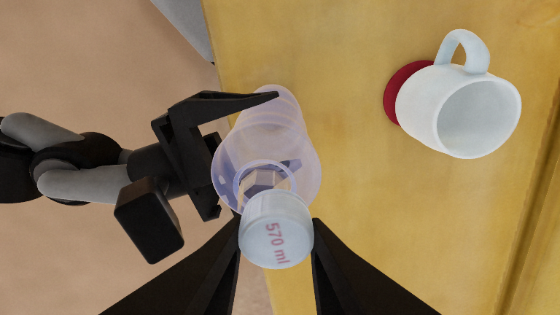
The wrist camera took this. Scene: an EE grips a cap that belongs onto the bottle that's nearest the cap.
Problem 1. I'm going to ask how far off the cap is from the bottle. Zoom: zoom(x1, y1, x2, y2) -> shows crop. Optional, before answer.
zoom(210, 140, 350, 280)
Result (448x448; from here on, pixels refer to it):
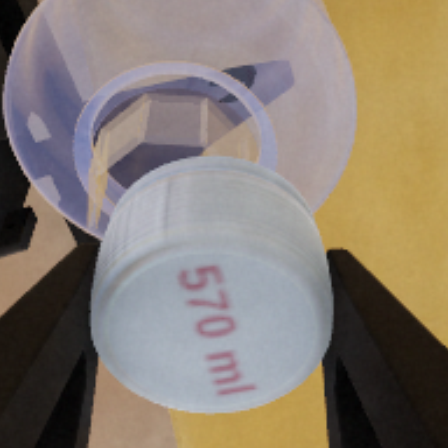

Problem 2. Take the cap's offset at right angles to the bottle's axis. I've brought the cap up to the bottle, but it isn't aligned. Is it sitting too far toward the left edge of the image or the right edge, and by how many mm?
The right edge, 7 mm

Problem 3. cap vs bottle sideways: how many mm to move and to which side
7 mm, left

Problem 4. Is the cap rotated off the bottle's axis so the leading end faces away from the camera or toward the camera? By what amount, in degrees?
Toward, 4 degrees

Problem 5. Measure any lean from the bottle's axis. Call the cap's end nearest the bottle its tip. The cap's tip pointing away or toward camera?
toward

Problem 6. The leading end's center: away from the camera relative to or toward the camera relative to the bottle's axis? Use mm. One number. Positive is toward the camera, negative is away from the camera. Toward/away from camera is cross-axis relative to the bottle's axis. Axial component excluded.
0
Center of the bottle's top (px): [168, 207]
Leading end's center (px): [212, 241]
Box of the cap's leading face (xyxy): [107, 153, 317, 319]
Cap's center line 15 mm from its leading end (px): [211, 314]
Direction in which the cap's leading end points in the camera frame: [-0.01, -0.45, 0.90]
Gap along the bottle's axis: 8 mm
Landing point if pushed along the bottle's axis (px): [212, 212]
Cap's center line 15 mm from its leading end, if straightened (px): [211, 308]
